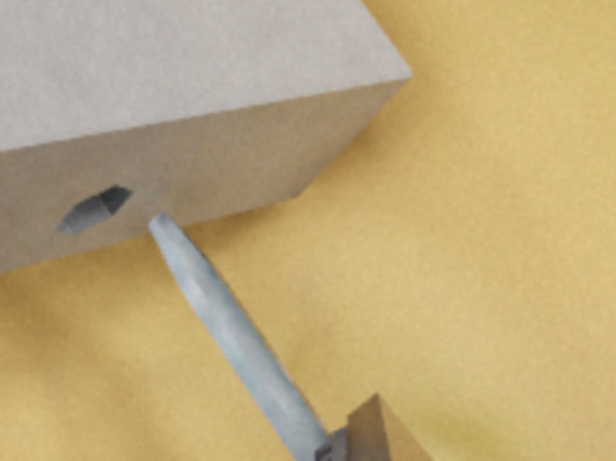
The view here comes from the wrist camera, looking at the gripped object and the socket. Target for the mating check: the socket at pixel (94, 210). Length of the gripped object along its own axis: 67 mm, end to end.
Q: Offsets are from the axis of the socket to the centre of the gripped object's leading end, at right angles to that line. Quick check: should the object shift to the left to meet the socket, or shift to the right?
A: It should shift to the left.

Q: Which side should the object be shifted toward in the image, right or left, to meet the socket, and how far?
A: Left, 5 mm

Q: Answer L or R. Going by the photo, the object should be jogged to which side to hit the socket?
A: L

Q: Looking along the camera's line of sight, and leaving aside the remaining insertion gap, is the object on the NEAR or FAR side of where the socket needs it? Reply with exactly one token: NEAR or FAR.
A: FAR

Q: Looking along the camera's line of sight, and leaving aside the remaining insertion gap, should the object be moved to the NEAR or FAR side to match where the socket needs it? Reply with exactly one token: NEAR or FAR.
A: NEAR

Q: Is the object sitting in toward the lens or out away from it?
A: out

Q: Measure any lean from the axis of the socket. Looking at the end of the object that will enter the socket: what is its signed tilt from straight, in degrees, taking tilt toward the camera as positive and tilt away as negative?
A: -5°

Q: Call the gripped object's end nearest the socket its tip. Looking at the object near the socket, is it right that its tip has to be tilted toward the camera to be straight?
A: Yes
